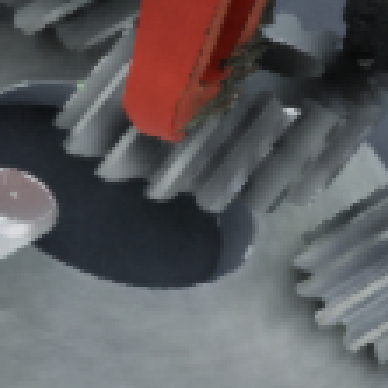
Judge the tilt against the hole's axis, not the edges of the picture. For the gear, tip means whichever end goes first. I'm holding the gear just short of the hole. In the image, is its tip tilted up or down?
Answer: Down

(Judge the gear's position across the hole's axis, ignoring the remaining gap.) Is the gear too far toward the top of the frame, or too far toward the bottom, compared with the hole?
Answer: Too far toward the bottom
